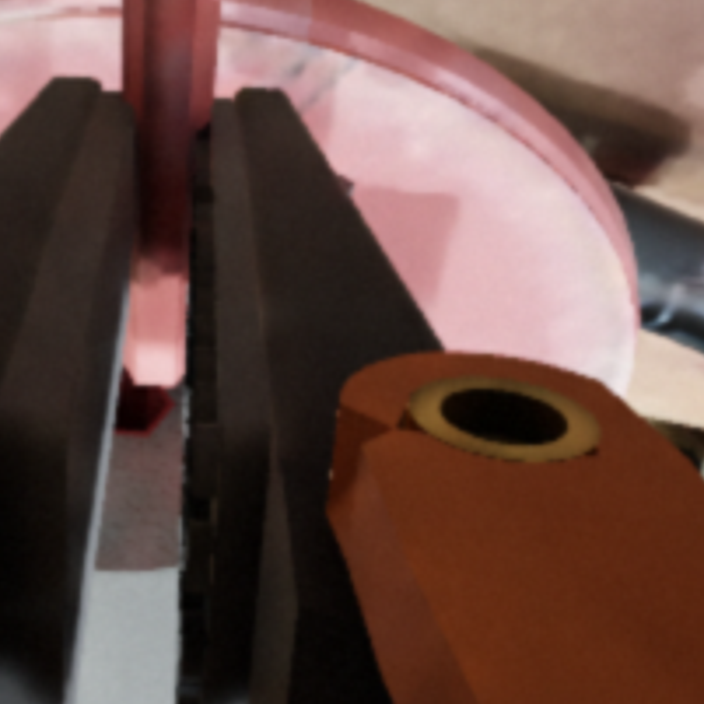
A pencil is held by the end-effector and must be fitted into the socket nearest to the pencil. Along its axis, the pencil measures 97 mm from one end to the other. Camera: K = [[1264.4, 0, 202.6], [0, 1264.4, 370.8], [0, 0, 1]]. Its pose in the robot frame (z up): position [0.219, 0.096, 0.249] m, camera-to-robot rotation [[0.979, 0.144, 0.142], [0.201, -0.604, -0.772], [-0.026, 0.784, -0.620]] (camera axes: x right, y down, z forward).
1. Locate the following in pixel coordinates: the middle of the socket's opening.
(126, 401)
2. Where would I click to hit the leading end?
(156, 360)
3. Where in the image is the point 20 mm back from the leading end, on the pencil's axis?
(162, 223)
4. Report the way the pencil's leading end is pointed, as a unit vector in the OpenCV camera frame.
[-0.05, 0.61, 0.79]
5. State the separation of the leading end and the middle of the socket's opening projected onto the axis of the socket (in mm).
2.3
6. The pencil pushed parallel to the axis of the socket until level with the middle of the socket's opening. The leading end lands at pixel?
(156, 373)
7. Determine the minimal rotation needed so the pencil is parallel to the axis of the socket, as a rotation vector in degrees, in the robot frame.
[0, 0, 0]
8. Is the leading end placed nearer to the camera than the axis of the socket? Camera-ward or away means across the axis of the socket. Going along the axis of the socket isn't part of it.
no
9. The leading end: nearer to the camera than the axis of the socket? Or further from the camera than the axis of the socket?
further
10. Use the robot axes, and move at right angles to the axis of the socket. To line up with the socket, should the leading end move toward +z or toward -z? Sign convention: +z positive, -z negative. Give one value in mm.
3.8
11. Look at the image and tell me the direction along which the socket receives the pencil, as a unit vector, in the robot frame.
[0.14, -0.99, 0.00]
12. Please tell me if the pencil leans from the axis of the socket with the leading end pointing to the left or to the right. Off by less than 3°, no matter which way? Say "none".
none
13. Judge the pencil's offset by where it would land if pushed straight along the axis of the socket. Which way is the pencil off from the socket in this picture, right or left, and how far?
Right, 3.0 mm
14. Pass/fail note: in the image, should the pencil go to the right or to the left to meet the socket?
To the left
